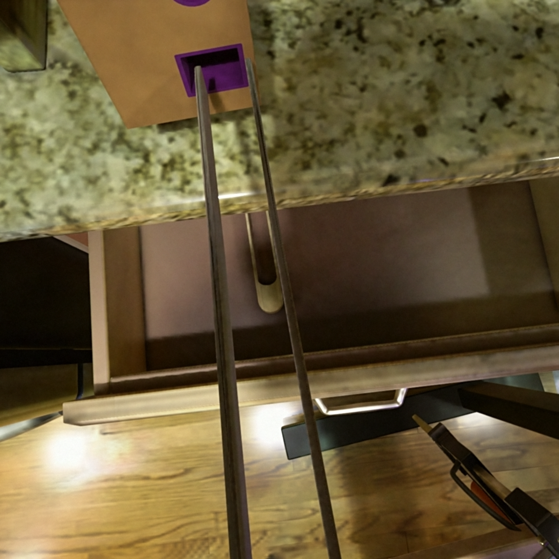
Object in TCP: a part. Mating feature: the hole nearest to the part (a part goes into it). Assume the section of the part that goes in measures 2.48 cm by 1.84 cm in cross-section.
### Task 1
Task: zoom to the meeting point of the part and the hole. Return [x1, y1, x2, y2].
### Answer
[70, 0, 370, 300]
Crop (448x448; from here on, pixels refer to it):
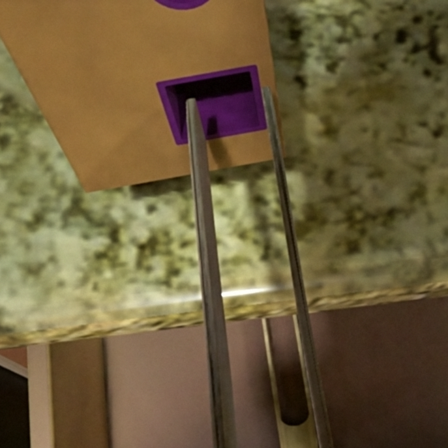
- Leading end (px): (232, 115)
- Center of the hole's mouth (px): (214, 107)
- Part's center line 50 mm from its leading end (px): (248, 234)
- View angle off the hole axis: 38°
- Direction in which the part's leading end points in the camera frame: [-0.14, -0.86, 0.48]
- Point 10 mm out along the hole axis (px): (217, 129)
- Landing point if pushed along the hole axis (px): (229, 92)
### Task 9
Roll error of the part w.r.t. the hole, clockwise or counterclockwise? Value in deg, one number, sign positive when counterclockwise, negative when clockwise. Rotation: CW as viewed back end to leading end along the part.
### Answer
-1
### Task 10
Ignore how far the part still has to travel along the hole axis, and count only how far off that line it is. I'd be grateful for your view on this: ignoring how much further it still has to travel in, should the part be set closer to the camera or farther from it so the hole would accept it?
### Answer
farther
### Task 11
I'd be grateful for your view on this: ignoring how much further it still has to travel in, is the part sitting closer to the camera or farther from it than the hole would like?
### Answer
closer
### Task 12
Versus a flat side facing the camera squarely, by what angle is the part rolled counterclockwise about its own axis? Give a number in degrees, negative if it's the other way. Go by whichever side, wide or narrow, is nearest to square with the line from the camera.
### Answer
4
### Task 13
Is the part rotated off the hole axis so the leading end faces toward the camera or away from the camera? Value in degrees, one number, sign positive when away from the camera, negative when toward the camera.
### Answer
4
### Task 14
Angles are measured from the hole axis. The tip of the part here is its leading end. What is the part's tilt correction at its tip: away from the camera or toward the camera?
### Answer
The tip needs 4° toward the camera.
